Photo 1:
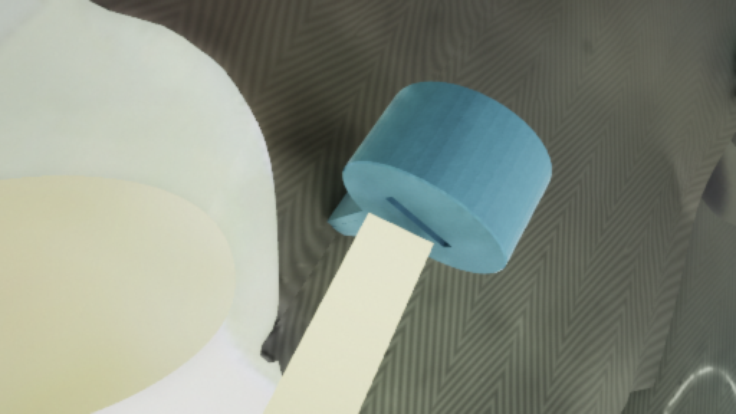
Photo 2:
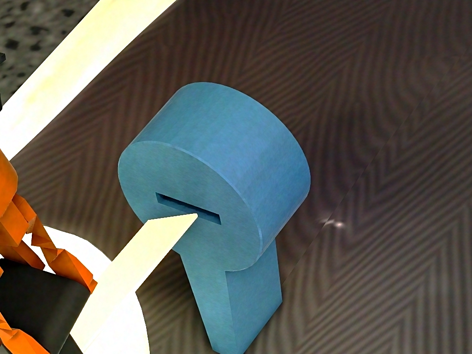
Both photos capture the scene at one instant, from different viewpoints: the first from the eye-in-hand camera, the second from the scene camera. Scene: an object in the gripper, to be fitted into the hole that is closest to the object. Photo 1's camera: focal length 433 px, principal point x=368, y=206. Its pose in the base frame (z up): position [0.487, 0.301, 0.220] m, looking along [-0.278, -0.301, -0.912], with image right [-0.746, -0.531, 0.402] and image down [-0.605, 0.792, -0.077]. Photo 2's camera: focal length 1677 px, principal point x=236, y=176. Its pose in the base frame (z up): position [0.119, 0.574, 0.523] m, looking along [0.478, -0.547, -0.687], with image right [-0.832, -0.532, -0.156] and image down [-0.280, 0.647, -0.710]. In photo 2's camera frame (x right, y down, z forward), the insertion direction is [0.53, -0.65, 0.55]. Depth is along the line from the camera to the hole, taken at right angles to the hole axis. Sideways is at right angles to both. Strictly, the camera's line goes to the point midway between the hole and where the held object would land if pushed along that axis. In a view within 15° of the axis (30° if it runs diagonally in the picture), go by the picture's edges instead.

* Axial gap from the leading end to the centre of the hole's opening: 5.1 mm
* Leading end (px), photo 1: x=400, y=228
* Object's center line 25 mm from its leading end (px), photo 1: x=369, y=292
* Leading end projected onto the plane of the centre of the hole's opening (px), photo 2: x=180, y=208
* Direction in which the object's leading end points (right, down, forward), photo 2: [0.49, -0.59, 0.65]
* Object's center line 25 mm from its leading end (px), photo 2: x=137, y=259
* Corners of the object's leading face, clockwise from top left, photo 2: x=148, y=219, x=196, y=212, x=198, y=216, x=150, y=222
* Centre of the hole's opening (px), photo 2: x=188, y=208
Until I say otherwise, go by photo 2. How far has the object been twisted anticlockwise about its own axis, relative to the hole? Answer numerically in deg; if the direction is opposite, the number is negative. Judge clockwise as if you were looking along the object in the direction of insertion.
26
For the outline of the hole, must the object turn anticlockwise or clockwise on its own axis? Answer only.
Clockwise
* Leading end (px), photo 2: x=173, y=217
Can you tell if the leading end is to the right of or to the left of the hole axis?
Left
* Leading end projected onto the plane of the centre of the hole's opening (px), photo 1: x=408, y=216
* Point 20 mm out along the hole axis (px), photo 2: x=158, y=244
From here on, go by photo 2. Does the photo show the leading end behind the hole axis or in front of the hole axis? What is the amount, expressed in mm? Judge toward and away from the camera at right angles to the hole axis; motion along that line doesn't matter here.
3.7 mm behind
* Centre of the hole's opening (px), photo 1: x=418, y=222
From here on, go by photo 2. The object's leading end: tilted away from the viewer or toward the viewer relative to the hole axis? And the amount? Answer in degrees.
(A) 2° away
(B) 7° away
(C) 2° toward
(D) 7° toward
B
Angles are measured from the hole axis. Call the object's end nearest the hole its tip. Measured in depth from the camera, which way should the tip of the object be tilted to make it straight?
Toward the camera
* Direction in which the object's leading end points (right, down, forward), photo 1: [0.44, -0.82, 0.37]
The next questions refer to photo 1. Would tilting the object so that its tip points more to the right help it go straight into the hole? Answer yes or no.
yes
